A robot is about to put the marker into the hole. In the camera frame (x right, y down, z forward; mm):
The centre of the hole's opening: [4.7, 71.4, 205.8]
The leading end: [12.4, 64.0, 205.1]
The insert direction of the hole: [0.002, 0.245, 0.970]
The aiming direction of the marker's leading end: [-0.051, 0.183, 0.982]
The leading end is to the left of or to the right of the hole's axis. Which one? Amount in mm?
7.7 mm right

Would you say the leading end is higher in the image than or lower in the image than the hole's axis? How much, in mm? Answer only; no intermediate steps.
7.1 mm higher

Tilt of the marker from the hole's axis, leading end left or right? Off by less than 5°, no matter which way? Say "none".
none

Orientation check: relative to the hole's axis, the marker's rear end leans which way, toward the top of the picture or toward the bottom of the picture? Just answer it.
Down
